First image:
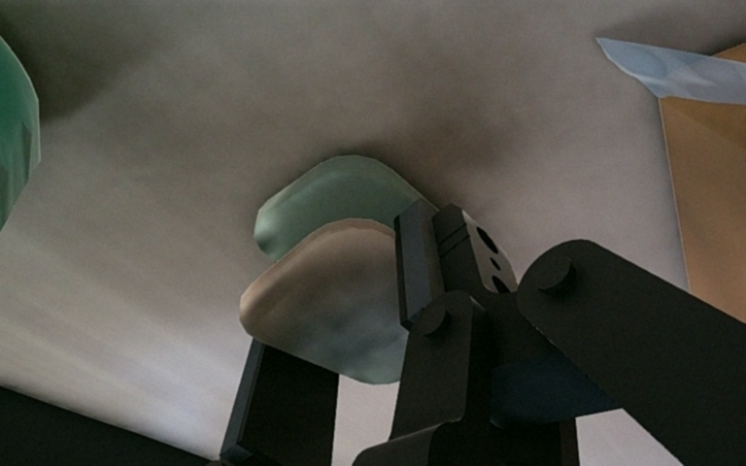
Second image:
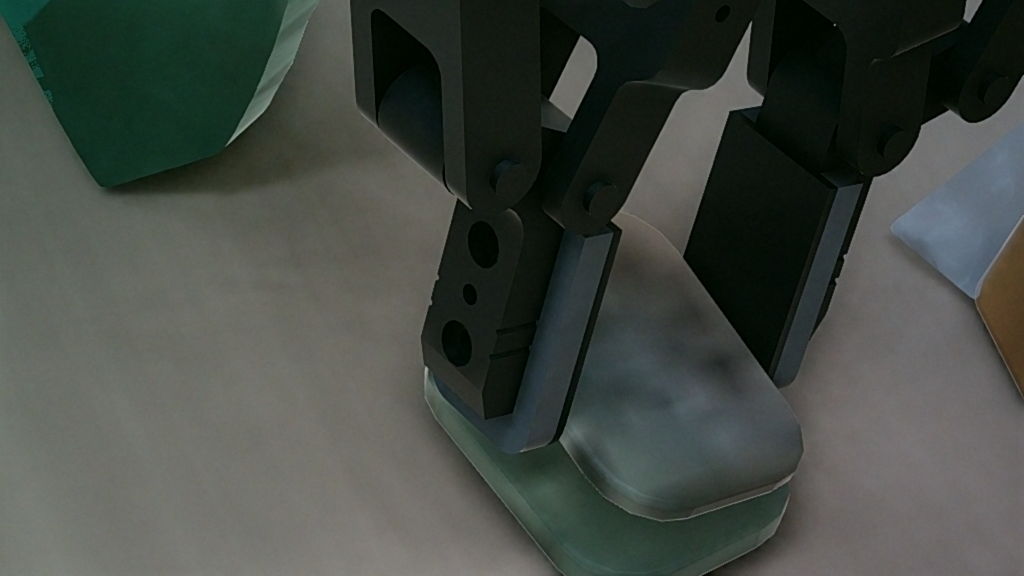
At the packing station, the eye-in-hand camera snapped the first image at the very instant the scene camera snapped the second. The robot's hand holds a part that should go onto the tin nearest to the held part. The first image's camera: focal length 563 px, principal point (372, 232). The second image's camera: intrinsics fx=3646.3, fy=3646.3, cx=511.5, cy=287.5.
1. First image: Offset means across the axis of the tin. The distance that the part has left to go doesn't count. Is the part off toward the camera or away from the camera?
away from the camera
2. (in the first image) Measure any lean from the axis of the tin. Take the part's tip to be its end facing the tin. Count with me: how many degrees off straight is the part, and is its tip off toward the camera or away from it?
6 degrees, away from the camera.
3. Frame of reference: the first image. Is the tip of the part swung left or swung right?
It's swung left.
